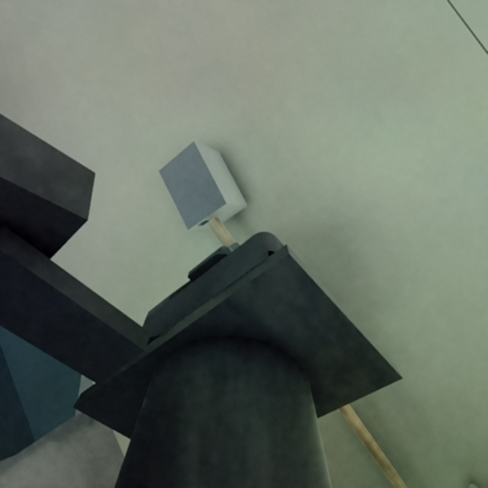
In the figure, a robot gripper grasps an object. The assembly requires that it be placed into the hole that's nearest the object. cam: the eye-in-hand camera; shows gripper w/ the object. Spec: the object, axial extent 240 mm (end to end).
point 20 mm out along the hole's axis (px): (216,247)
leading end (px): (212,220)
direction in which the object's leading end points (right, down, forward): [-0.57, -0.81, 0.15]
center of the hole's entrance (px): (203,223)
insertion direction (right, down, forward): [-0.46, -0.88, 0.13]
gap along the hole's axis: 2 mm
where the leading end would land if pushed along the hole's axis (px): (210,217)
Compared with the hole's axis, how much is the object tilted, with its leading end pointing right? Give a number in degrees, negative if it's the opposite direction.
-8
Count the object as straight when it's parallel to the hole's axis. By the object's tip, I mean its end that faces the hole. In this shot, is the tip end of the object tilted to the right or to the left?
It's tilted to the left.
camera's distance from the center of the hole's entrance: 20.5 cm
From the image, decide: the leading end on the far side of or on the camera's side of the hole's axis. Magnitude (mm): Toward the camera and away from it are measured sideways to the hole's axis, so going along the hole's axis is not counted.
Hard to tell from this view: probably between 11 mm to the camera's side and 0 mm. A closer look or another angle would help.
